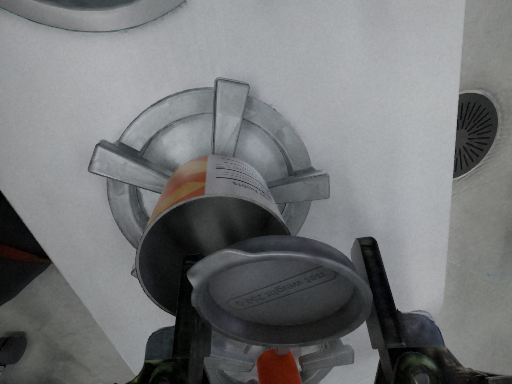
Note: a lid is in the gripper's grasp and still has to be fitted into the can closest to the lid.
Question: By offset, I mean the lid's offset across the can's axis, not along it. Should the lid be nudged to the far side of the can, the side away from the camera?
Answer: No
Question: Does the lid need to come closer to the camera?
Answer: Yes.
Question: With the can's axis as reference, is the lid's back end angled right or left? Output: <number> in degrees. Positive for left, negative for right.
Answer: 12.5
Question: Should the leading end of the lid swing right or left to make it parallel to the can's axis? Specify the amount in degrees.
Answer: Left, 12.5 degrees
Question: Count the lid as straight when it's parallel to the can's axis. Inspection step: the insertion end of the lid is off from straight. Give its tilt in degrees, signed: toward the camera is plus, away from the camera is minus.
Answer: 14.1°
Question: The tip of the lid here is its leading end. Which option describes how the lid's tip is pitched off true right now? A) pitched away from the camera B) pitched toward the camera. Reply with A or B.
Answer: B
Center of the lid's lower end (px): [279, 287]
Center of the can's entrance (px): [218, 265]
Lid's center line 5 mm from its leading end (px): [279, 298]
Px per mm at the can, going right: 2.5
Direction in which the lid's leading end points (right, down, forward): [0.05, -0.62, 0.78]
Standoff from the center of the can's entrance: 9.9 mm
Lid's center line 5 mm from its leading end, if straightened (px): [282, 296]
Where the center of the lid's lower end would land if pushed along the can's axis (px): [274, 270]
